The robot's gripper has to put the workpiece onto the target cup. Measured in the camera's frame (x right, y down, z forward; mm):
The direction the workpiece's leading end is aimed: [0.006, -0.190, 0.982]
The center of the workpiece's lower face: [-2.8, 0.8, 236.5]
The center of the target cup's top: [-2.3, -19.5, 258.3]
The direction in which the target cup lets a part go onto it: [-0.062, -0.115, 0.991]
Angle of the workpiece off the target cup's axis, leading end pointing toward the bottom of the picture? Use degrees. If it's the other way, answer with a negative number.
-4.3
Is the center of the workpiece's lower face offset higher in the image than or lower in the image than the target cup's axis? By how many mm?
17.6 mm lower
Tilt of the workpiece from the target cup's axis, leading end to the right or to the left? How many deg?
3.9° right
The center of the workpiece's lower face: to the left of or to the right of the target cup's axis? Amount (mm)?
2.0 mm left
